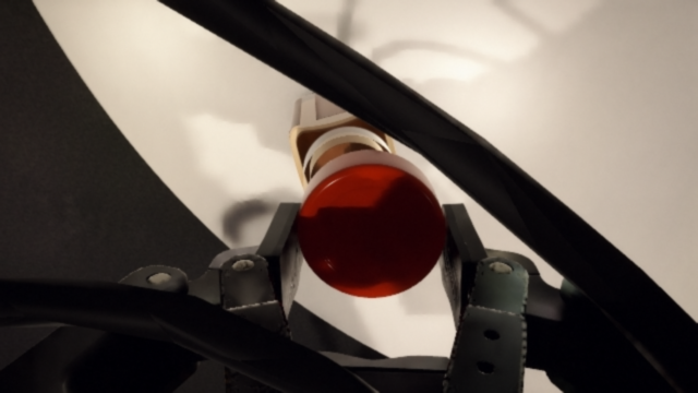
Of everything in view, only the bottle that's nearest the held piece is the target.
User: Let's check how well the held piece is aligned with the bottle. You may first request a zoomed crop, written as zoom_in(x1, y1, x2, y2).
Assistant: zoom_in(210, 70, 470, 330)
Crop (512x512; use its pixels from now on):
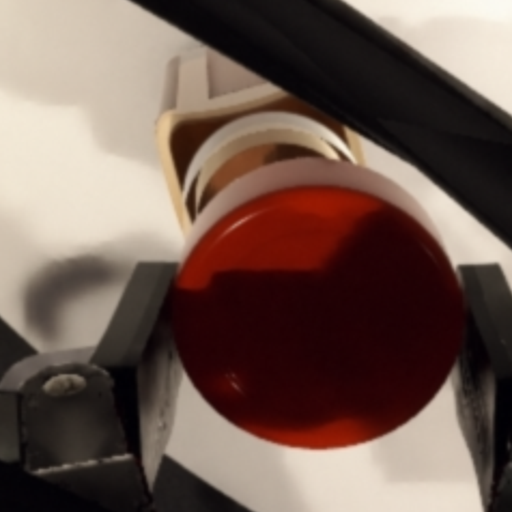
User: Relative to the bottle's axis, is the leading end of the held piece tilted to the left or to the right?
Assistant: right
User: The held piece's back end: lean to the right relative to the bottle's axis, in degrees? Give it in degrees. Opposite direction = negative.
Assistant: -5
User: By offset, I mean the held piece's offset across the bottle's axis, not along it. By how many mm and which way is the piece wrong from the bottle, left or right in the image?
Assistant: 3.4 mm right
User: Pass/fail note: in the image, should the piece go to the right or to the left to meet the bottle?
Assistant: To the left
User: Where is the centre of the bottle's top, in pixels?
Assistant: (279, 224)
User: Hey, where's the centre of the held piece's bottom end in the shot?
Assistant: (314, 287)
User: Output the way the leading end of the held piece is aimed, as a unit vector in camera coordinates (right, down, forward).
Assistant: [0.01, -0.37, 0.93]
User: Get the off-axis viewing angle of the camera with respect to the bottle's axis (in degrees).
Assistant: 20 degrees
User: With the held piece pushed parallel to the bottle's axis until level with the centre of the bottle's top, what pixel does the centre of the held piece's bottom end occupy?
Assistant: (295, 215)
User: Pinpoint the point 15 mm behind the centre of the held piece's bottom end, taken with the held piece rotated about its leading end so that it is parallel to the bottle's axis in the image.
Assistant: (324, 327)
